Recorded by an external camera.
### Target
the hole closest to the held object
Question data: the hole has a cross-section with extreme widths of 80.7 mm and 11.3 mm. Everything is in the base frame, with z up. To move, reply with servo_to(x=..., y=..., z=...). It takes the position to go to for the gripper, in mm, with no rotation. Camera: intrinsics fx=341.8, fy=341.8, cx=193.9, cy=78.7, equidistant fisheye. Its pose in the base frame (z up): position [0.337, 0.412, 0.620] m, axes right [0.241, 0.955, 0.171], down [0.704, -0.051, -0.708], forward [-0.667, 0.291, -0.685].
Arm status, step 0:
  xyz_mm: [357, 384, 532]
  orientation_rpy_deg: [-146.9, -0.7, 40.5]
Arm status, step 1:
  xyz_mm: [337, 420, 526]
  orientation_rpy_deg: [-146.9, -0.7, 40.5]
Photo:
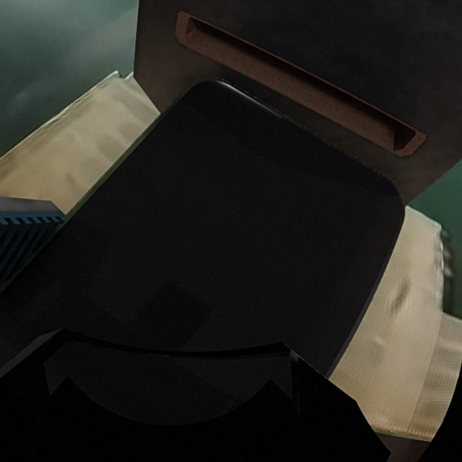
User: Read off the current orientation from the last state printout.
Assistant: [-146.9, -0.7, 40.5]

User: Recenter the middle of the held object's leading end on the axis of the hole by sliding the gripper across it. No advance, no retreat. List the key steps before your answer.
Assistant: Now at [337, 420, 526]
Move by [-7, -7, 12]
x: 337 - 7 = 330
y: 420 - 7 = 413
z: 526 + 12 = 538
Final answer: servo_to(x=330, y=413, z=538)

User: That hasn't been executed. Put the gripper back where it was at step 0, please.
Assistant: servo_to(x=357, y=384, z=532)
